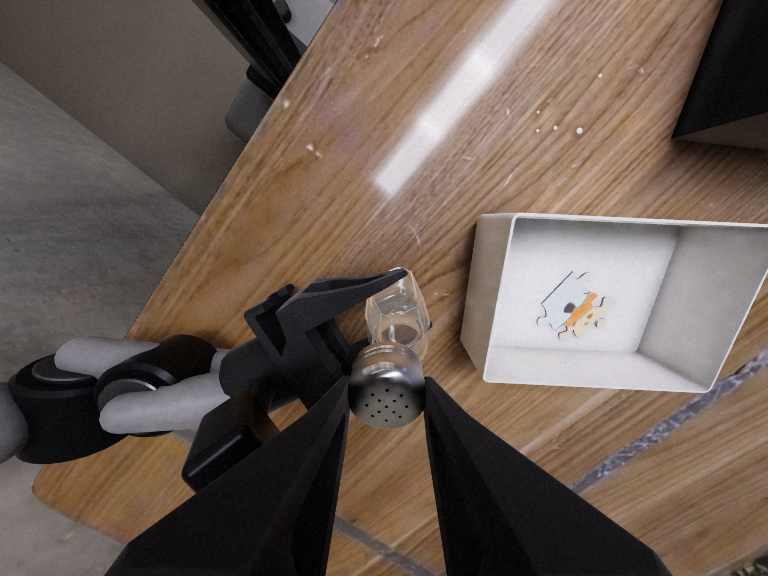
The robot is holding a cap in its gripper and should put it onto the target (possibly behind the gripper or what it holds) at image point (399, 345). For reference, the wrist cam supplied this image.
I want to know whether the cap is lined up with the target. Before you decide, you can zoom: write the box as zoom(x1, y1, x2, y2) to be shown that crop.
zoom(290, 280, 450, 440)
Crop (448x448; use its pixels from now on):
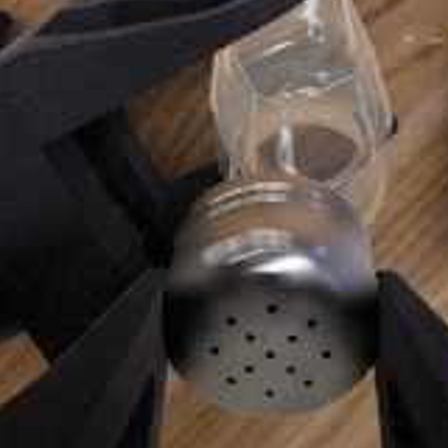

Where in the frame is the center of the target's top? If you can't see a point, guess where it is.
(307, 183)

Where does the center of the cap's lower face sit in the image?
(271, 253)

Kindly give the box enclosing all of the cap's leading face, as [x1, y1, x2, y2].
[174, 171, 369, 328]

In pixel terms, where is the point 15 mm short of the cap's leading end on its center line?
(271, 321)

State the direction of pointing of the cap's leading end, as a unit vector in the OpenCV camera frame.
[0.02, -0.37, 0.93]

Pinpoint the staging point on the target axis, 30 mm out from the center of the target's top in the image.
(315, 284)

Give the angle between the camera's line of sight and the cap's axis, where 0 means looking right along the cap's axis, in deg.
40°

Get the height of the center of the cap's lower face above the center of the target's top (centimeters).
1.6 cm

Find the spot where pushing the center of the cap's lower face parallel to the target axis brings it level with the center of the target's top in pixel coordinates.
(272, 205)

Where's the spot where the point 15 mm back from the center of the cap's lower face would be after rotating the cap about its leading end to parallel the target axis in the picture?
(271, 313)

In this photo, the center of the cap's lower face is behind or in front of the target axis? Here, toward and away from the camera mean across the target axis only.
Behind

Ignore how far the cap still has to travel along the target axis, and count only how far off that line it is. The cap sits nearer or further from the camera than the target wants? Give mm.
Further, 5 mm.

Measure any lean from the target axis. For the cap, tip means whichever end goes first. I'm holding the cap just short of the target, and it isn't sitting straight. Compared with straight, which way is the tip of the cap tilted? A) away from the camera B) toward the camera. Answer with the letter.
B

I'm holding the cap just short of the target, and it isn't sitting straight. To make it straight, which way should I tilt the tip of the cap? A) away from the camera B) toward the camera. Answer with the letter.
A
